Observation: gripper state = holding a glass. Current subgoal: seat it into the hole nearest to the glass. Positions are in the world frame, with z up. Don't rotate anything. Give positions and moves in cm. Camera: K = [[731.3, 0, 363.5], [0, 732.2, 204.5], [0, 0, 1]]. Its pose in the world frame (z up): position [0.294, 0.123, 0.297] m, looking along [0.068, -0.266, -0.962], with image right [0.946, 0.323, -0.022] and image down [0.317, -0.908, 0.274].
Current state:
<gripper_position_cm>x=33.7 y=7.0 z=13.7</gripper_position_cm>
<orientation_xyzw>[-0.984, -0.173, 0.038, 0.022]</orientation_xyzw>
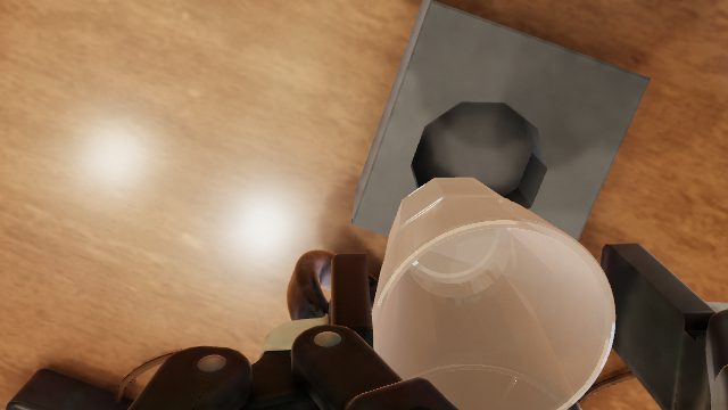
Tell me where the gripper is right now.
x=33.7 y=7.0 z=13.7
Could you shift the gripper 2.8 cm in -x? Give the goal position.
x=30.9 y=7.0 z=13.7
